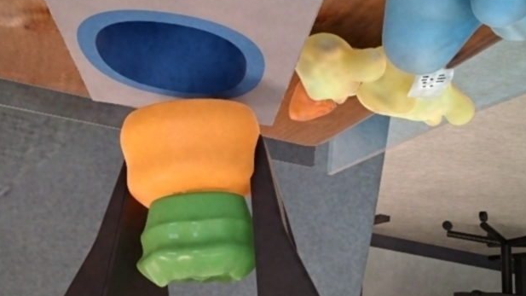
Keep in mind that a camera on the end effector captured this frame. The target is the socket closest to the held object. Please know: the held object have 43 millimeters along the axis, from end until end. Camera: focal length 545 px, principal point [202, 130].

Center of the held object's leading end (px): [190, 121]
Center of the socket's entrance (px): [172, 61]
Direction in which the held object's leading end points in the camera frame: [-0.06, -0.95, 0.31]
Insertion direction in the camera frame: [0.15, -0.94, 0.32]
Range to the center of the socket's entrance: 14.1 cm
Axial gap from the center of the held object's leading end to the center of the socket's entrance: 10.4 mm
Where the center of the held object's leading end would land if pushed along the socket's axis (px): [195, 87]
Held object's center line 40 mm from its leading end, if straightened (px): [165, 270]
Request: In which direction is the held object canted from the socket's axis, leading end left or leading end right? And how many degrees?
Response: Left, 12°
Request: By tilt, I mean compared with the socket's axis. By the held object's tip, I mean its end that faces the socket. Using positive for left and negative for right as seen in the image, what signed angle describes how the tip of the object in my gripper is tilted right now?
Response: 12°
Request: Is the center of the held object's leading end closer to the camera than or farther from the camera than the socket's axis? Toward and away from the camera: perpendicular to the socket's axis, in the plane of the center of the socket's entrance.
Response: Farther
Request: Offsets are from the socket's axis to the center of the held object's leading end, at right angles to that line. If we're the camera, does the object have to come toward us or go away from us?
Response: toward us
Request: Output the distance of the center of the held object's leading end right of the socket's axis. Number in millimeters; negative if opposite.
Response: +7.4
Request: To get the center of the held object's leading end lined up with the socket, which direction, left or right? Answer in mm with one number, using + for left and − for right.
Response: +7.4
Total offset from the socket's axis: 15.6 mm
